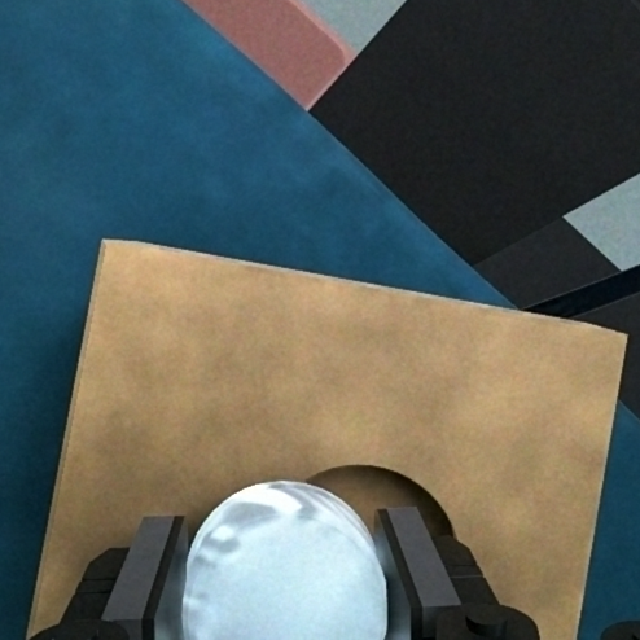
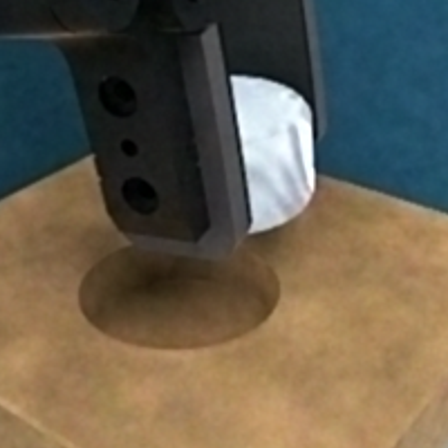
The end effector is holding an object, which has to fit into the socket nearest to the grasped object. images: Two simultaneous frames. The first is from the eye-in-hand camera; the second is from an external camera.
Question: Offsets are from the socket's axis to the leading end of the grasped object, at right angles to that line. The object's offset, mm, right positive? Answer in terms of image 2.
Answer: 9.3 mm
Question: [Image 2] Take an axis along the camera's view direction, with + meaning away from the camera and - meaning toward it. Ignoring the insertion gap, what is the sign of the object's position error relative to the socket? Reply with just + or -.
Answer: +
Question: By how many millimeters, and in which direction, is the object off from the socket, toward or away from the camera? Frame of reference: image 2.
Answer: 9.9 mm away from the camera
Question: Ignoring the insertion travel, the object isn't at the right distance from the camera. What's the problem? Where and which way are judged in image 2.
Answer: It's too far from the camera.
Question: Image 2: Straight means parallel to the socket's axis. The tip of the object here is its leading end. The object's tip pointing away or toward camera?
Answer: away
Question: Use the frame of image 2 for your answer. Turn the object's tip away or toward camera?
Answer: toward
